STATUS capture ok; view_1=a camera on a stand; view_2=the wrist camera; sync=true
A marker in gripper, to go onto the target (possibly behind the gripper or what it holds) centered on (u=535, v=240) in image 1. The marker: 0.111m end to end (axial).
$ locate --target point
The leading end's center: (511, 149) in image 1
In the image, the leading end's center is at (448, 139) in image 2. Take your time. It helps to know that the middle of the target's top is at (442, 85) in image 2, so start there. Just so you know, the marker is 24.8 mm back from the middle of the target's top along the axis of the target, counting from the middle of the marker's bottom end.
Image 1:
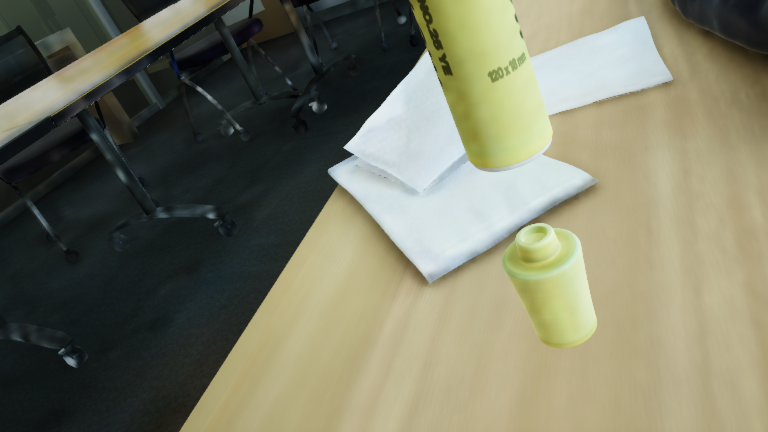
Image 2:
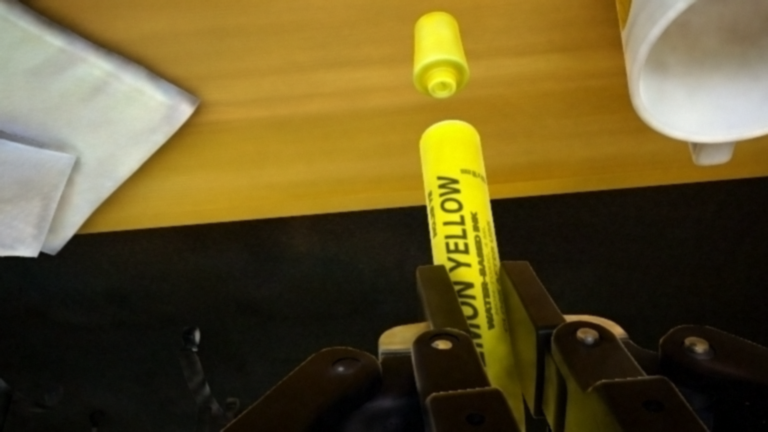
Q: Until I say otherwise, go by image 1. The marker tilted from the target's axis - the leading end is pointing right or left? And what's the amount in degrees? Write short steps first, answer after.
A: Leading end at (511, 149)
30 mm back along its center line: (465, 16)
If it were straight, that would be at (465, 15)
The difference has a component of 0.2 px left
At about 5.44 px/mm, that's 0.2 / 5.44 = 0.0 mm
Its rear end leans asin(0.0 / 30) = 0° that way
Answer: 0°

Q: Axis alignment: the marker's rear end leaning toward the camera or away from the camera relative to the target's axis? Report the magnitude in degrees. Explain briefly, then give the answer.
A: If it were straight, the marker would be seen about 63° from end-on
It's seen about 62° from end-on
Its rear end leans 63 - 62 = 1° toward the camera, so its leading end points away from the camera
Answer: Toward, 1°

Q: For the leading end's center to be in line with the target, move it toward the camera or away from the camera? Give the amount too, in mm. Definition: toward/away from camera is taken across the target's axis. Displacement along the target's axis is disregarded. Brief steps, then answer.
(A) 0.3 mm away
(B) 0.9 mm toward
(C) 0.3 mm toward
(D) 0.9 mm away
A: Image 1: leading end at (511, 149), target at (535, 240)
Image 2: leading end at (448, 139), target at (442, 85)
Let g be the gap along the axis, d the offset away from image 1's camera, and s the offset to the right in image 1
s ≈ 1.5 mm
In image 1 it looks 19.8 mm out along the axis: 0.82 g + 0.57 d = 19.8
In image 2 it looks 0.5 mm across the axis (right is positive): -0.96 d - 0.27 s = 0.5
Solving: g = 24.8 mm, d = -0.9 mm
Answer: D

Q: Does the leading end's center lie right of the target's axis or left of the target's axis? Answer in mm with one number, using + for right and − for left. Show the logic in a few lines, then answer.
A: Leading end at (511, 149), target at (535, 240)
Gap along the axis ≈ 24.8 mm
Pushed straight on, it lands at (542, 240)
Its miss has a component of 6.6 px right
Scale that way ≈ 4.43 px/mm
Offset = 6.6 / 4.43 = 1.5 mm
Answer: 1.5
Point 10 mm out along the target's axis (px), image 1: (523, 205)
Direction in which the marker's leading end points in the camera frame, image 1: [0.39, 0.78, 0.49]
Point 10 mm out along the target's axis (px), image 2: (444, 107)
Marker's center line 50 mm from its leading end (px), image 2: (469, 281)
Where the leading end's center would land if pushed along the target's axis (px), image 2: (443, 81)
